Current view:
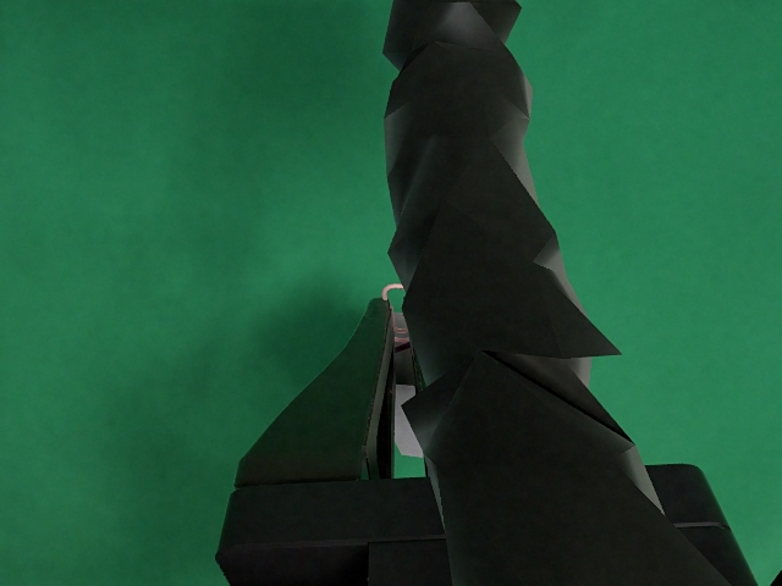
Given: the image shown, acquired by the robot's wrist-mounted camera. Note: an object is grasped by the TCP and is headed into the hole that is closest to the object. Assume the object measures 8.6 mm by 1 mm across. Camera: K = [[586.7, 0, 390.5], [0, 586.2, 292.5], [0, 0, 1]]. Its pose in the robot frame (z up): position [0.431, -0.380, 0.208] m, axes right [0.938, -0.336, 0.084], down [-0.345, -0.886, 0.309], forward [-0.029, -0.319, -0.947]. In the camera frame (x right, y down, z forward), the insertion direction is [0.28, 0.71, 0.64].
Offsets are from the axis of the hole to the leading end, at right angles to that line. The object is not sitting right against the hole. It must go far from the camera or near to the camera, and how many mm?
Near to the camera, by 1.6 mm.
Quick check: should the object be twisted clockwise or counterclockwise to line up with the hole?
counterclockwise
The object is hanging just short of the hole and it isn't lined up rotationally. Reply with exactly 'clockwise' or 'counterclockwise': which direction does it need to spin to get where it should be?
counterclockwise
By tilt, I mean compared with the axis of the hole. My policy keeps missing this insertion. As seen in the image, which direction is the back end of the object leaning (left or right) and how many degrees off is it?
Right, 8 degrees
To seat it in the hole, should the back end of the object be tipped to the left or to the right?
left
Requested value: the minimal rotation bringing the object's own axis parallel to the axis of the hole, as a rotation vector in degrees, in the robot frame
[-15, -3, 8]
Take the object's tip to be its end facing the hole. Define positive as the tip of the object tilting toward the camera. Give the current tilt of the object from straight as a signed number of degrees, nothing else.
-16
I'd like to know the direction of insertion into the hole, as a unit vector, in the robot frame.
[0.00, -0.93, -0.36]
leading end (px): (403, 341)
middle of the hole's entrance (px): (405, 346)
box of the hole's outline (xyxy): [389, 339, 420, 353]
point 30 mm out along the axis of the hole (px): (374, 270)
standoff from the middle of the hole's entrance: 0.6 mm
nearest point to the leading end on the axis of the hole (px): (404, 345)
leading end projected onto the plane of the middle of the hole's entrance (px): (404, 342)
